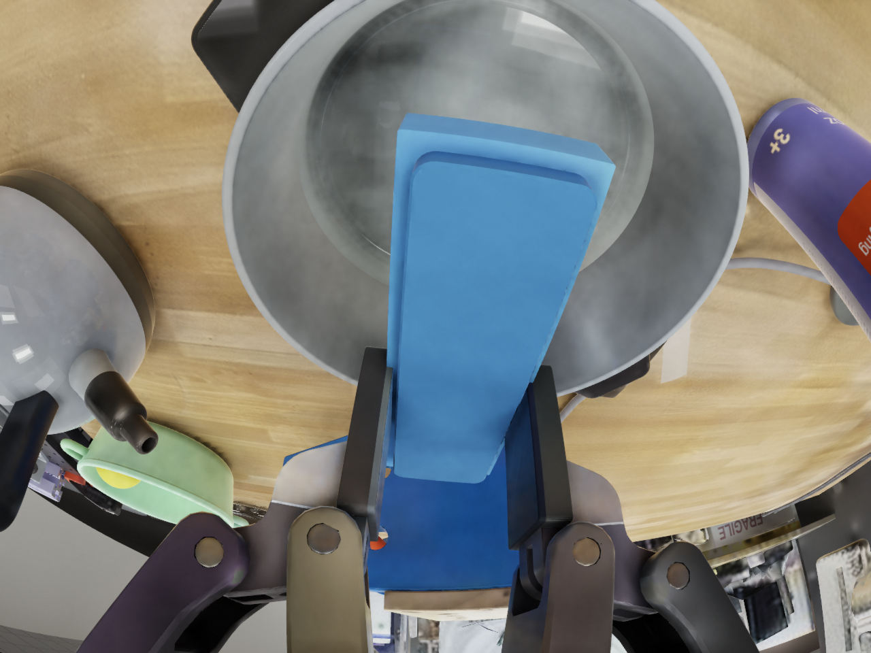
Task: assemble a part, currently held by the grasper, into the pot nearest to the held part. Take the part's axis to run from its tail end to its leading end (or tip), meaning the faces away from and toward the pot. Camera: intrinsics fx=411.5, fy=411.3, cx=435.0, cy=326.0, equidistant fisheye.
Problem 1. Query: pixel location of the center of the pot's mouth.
[502, 261]
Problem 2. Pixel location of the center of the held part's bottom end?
[462, 337]
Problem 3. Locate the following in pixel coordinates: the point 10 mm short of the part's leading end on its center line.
[462, 371]
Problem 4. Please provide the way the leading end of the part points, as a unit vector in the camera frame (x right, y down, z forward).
[0.05, -0.69, 0.72]
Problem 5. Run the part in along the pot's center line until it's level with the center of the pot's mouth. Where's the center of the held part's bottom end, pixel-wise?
[460, 304]
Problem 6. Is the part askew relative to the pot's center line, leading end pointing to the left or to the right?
Right
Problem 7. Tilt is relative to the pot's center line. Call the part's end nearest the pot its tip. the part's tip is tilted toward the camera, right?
no
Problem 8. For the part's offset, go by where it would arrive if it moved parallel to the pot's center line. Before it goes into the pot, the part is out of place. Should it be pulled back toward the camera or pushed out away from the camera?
Pulled back
